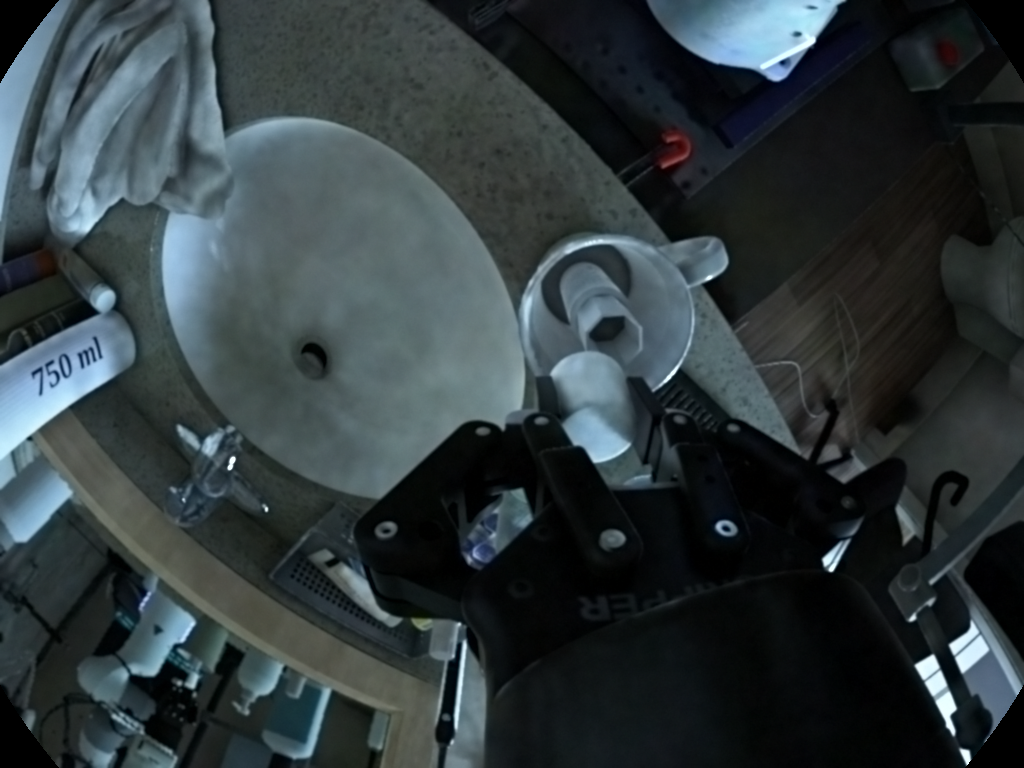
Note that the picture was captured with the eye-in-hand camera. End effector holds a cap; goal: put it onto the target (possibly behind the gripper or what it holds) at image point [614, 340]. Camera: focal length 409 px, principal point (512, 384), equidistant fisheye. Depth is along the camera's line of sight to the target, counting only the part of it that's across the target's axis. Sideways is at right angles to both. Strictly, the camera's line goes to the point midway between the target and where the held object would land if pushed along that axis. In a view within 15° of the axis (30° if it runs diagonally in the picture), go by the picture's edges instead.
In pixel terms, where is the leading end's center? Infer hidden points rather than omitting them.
(585, 382)
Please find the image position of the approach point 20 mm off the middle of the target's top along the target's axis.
(623, 357)
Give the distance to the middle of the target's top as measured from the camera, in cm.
19.3 cm
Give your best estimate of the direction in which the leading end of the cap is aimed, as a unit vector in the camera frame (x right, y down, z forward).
[0.02, -0.58, 0.81]
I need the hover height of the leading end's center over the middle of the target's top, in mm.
15 mm
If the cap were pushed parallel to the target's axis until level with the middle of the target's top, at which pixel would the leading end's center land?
(581, 369)
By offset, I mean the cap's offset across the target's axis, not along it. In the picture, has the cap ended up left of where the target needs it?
Yes
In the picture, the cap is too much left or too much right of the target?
Too much left
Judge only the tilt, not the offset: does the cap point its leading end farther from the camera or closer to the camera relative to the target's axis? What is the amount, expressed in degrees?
closer, 9 deg
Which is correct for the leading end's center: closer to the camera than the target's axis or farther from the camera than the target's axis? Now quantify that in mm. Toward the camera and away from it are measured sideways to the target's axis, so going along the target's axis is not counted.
farther, 7 mm
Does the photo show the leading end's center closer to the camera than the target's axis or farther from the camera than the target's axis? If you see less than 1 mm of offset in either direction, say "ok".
farther
